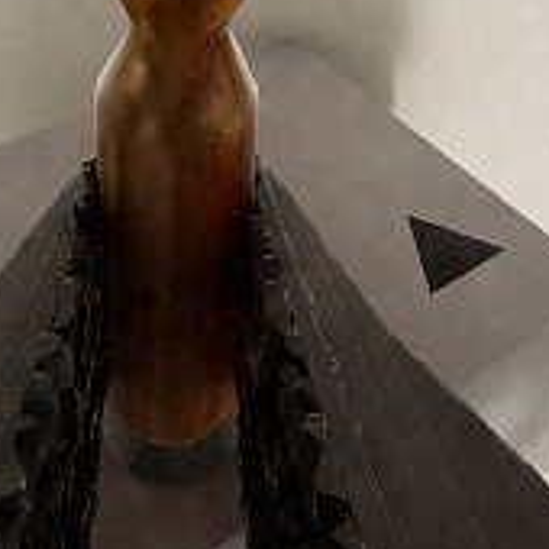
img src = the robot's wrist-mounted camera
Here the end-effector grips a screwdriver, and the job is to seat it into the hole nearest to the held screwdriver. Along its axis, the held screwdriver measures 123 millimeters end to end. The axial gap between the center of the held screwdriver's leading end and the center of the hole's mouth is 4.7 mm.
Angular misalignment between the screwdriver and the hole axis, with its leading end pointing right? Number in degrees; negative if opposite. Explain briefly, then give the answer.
Leading end at (171, 387)
50 mm back along its center line: (180, 52)
If it were straight, that would be at (134, 54)
The difference has a component of 46.2 px right
At about 9.99 px/mm, that's 46.2 / 9.99 = 4.6 mm
Its rear end leans asin(4.6 / 50) = 5° that way, so its leading end points left
So: -5
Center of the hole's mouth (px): (173, 409)
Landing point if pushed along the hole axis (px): (174, 412)
